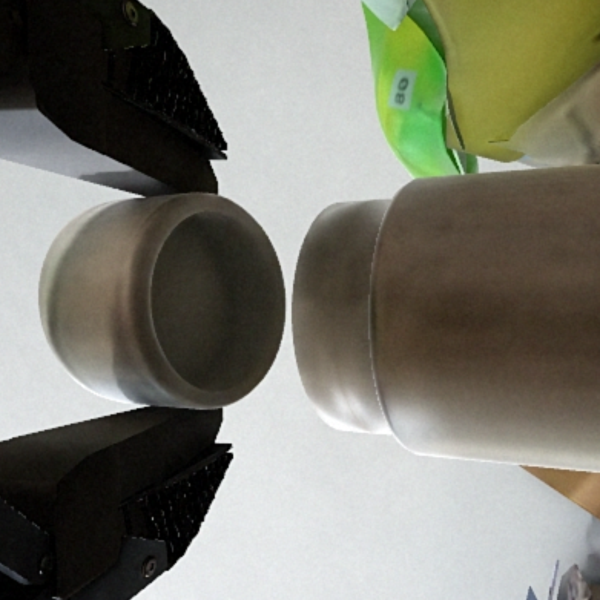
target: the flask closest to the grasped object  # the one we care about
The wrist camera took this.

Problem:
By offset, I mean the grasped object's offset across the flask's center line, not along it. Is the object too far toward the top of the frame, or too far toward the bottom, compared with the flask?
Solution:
Too far toward the top
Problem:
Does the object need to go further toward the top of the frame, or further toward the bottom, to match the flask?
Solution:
Further toward the bottom
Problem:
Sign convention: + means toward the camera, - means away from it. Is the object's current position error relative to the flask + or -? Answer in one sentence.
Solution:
The error is -.
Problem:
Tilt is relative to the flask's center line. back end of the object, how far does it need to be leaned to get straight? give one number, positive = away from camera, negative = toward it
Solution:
-2°
